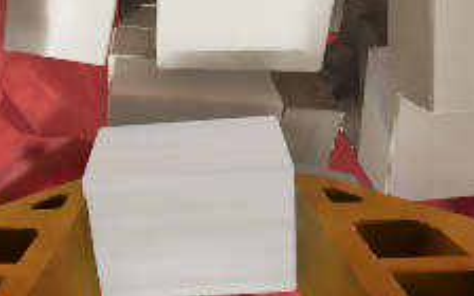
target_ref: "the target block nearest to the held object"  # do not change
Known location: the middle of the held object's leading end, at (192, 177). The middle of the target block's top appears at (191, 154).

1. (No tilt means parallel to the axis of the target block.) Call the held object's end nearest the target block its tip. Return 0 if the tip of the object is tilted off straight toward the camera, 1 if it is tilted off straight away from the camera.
1
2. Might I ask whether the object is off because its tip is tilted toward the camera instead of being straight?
No
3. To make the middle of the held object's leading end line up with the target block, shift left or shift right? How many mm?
0.4 mm right
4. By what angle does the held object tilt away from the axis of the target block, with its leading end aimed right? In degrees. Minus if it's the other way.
4
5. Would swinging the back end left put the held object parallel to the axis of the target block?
no
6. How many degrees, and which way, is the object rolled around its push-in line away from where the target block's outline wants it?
10° counterclockwise.
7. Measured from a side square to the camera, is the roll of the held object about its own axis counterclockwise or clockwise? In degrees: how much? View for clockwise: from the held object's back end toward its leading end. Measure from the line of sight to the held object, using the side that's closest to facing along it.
4° counterclockwise
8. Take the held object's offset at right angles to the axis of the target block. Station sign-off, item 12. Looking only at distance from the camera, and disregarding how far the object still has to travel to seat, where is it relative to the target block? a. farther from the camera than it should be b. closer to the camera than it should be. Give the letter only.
a
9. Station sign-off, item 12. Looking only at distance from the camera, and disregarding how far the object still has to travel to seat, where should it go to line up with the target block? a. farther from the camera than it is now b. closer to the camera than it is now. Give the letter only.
b
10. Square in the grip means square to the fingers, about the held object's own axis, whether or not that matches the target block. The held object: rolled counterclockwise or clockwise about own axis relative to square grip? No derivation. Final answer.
counterclockwise
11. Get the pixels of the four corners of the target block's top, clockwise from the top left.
(106, 94), (285, 102), (265, 206), (103, 203)
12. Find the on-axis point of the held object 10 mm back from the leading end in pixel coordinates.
(192, 210)
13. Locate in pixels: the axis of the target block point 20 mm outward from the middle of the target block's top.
(200, 228)
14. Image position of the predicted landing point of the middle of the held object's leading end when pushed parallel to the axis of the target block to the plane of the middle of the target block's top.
(191, 169)
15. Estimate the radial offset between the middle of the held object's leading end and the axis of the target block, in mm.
3.9
